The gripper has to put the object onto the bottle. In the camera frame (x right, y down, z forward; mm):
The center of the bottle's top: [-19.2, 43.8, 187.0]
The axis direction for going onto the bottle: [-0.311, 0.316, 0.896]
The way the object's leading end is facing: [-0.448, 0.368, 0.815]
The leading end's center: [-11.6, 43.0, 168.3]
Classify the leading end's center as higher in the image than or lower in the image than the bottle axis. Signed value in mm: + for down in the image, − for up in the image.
+5
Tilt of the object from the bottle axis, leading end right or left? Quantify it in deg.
9° left
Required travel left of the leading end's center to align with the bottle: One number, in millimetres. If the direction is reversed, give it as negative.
+2
